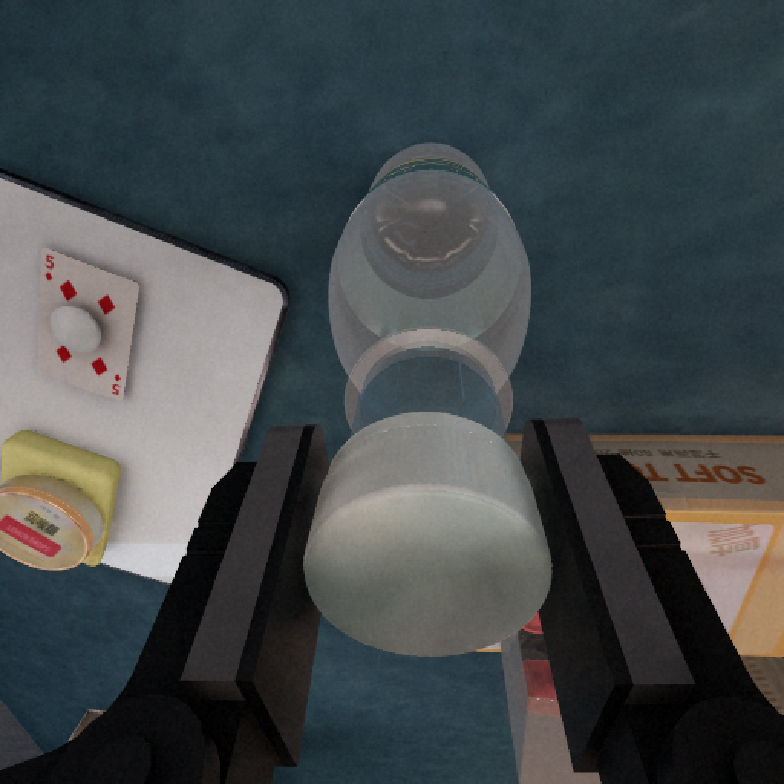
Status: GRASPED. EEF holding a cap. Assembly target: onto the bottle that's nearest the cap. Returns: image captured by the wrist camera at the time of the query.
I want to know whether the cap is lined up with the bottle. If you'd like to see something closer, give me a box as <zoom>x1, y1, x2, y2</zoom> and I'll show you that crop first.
<zoom>230, 300, 550, 620</zoom>
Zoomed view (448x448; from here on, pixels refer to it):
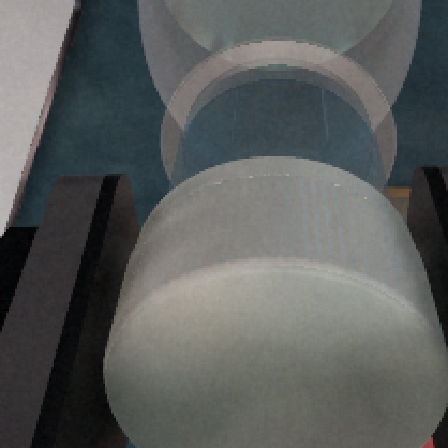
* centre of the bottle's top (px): (277, 230)
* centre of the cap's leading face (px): (273, 273)
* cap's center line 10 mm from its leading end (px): (274, 343)
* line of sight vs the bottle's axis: 38°
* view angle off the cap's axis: 42°

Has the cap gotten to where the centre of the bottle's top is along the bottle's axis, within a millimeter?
no
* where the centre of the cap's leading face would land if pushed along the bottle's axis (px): (273, 251)
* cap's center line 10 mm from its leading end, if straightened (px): (273, 343)

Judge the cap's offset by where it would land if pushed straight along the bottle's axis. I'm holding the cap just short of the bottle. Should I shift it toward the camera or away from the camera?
I should shift it toward the camera.

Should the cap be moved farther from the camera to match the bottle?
No

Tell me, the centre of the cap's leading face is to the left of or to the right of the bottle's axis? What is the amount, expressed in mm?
left, 0.4 mm

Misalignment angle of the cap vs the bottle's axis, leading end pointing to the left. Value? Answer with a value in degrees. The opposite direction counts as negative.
1

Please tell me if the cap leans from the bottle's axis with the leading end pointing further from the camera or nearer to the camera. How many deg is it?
0°
